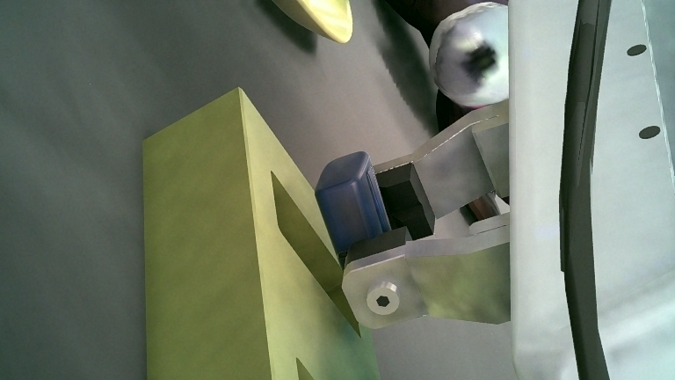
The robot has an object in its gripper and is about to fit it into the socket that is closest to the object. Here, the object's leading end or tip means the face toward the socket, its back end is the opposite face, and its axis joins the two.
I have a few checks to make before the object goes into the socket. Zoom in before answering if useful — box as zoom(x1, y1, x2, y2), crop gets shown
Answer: zoom(130, 40, 470, 380)
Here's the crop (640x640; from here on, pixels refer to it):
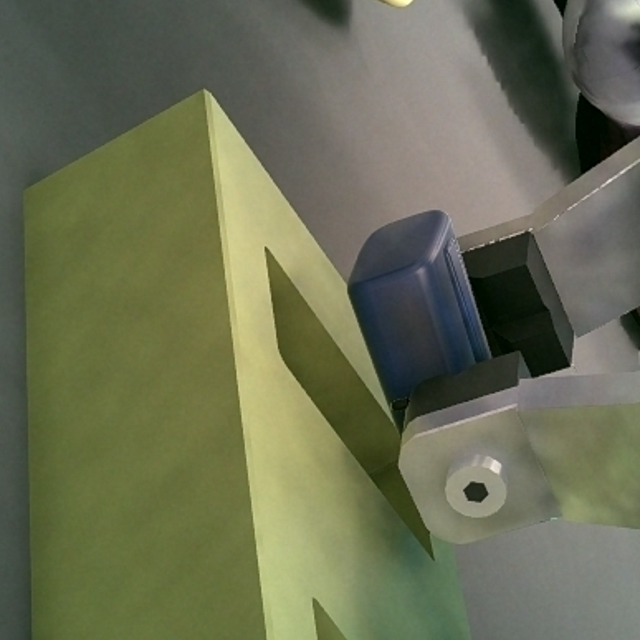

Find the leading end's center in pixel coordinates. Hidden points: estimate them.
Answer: (394, 383)

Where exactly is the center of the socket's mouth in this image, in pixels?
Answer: (349, 405)

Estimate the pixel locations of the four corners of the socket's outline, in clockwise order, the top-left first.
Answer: (263, 242), (413, 449), (436, 569), (278, 356)

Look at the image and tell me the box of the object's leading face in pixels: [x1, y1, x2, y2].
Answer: [340, 236, 445, 532]

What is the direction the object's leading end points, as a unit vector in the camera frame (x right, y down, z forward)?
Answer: [-0.94, 0.25, 0.24]

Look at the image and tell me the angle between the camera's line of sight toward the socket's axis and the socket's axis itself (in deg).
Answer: 77.4

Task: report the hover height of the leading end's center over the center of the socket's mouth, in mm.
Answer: 7

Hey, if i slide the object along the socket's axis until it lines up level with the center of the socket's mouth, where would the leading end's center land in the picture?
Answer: (350, 406)

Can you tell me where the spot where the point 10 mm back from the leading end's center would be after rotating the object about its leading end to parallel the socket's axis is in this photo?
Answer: (457, 349)

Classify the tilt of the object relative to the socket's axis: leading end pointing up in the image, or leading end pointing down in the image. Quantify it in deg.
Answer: 13.3 degrees up

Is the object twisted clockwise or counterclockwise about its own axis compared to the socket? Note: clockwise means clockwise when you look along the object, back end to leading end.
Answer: clockwise

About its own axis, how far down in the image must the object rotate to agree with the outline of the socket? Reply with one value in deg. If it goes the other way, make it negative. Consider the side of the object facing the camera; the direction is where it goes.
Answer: 15.9

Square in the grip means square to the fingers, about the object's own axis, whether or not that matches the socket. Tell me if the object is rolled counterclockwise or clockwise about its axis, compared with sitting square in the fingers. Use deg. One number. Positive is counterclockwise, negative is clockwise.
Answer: -9.1

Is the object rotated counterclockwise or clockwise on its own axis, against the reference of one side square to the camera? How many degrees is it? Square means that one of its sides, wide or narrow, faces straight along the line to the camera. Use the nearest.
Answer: 19.5 degrees counterclockwise

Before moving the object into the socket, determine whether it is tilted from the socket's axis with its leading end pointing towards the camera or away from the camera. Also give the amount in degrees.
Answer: 2.7 degrees away

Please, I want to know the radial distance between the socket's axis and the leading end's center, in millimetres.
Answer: 0
